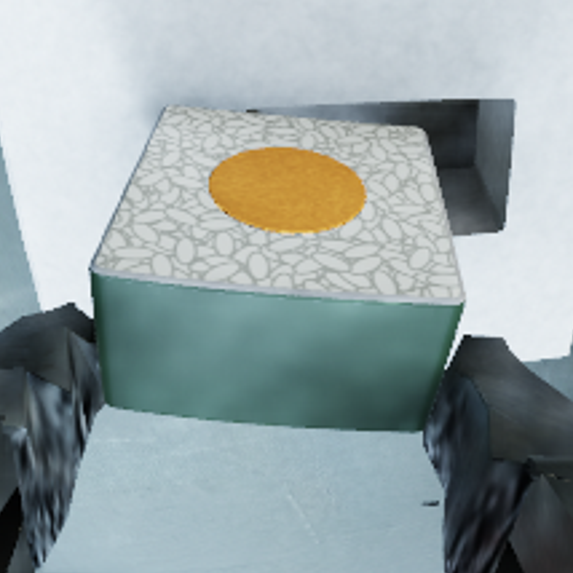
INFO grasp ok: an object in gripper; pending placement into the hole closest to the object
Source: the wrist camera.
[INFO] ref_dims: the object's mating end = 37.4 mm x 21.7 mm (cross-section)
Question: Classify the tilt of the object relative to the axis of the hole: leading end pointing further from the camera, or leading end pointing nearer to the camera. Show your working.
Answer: Leading end at (288, 177)
30 mm back along its center line: (277, 318)
If it were straight, that would be at (283, 304)
The difference has a component of 13.3 px further from the camera
At about 6.95 px/mm, that's 13.3 / 6.95 = 1.9 mm
Its back end leans asin(1.9 / 30) = 4° that way, so its leading end points nearer to the camera
Final answer: nearer

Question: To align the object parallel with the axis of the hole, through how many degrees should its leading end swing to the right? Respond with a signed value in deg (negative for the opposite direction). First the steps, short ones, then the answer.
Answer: Leading end at (288, 177)
30 mm back along its center line: (277, 318)
If it were straight, that would be at (283, 304)
The difference has a component of 8.0 px to the left
At about 9.02 px/mm, that's 8.0 / 9.02 = 0.9 mm
Its back end leans asin(0.9 / 30) = 2° that way, so its leading end points to the right
Final answer: -2

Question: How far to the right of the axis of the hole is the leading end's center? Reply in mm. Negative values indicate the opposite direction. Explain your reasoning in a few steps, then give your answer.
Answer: Leading end at (288, 177), hole at (382, 175)
Gap along the axis ≈ 1.1 mm
Pushed straight in, it lands at (288, 174)
Its miss has a component of 93.7 px to the left
Scale that way ≈ 6.76 px/mm
Offset = 93.7 / 6.76 = 13.9 mm
Final answer: -13.9

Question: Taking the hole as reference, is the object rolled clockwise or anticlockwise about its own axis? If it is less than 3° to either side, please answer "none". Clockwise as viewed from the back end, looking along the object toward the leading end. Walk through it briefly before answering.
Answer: Across its leading end, its midline runs from (163, 165) to (413, 187)
Matched to the hole, that would run from (164, 178) to (415, 173)
So it's rolled about 7° clockwise
Final answer: clockwise

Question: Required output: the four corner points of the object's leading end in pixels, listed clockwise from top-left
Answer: (163, 102), (425, 125), (402, 243), (164, 222)

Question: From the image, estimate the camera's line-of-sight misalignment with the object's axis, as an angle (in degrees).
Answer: 32°

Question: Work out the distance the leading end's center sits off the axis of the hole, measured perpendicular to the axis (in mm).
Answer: 14.0 mm
